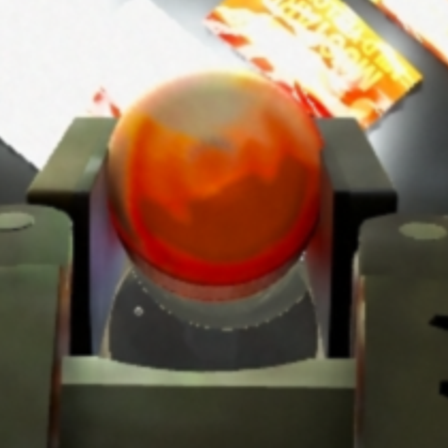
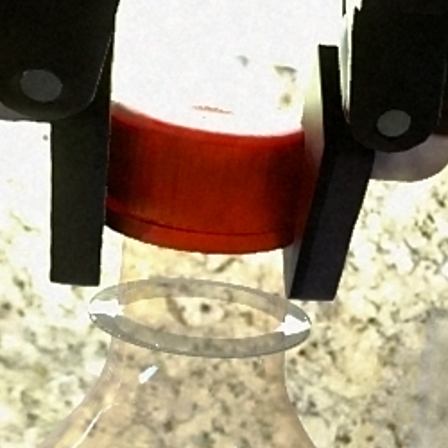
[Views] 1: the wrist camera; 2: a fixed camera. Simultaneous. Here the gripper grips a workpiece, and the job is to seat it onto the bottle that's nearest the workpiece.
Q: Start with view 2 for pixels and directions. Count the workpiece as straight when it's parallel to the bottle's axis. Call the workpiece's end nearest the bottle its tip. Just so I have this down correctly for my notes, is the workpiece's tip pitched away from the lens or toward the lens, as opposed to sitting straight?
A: Away
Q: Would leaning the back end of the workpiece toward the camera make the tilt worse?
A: Yes
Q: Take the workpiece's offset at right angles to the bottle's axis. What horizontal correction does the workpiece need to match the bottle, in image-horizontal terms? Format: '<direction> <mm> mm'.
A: right 2.0 mm
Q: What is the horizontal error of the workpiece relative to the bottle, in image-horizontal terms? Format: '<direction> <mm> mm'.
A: left 2.0 mm
